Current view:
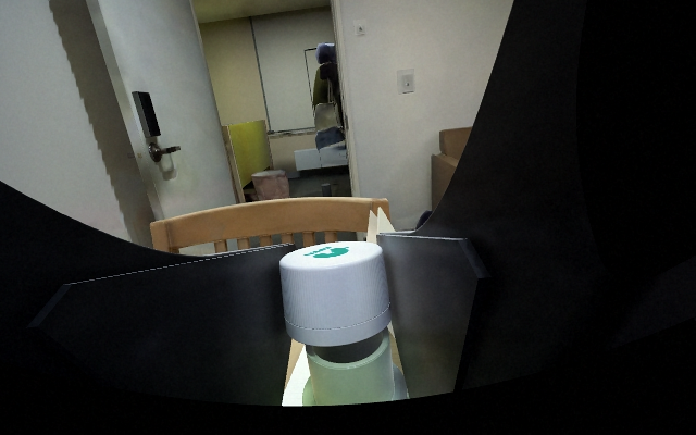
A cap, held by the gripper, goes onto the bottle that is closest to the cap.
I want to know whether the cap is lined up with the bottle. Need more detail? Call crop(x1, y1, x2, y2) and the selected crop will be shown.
crop(240, 190, 430, 380)
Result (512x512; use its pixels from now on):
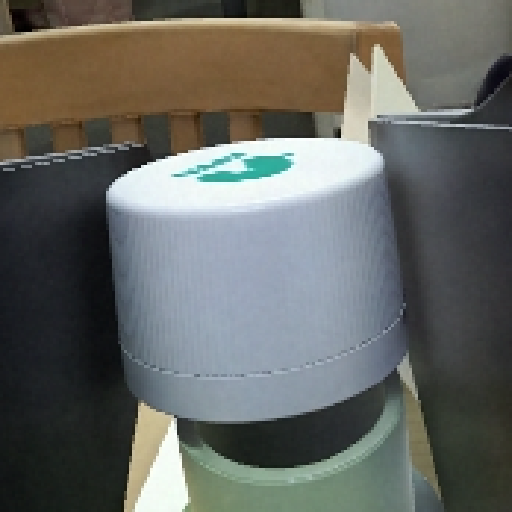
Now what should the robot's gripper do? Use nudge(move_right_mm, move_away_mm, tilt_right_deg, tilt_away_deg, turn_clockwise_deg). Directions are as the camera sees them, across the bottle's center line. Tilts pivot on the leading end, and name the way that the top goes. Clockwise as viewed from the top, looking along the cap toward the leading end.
nudge(1.6, -1.5, -1, -11, 0)
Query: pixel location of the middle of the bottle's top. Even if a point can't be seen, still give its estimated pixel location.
(288, 395)
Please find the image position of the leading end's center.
(267, 349)
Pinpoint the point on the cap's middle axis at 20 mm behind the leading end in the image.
(245, 172)
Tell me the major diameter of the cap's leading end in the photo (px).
287 px
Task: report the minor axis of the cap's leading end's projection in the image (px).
123 px
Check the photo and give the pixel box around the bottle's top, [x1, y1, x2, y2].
[173, 326, 404, 482]
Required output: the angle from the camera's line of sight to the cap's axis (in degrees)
66 degrees
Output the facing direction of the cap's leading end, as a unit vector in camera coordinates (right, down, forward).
[0.12, 0.99, 0.12]
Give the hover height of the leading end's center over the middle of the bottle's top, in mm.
5.1 mm
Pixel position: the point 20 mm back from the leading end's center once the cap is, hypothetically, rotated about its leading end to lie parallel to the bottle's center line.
(243, 184)
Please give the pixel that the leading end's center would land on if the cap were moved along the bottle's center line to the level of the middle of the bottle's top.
(273, 388)
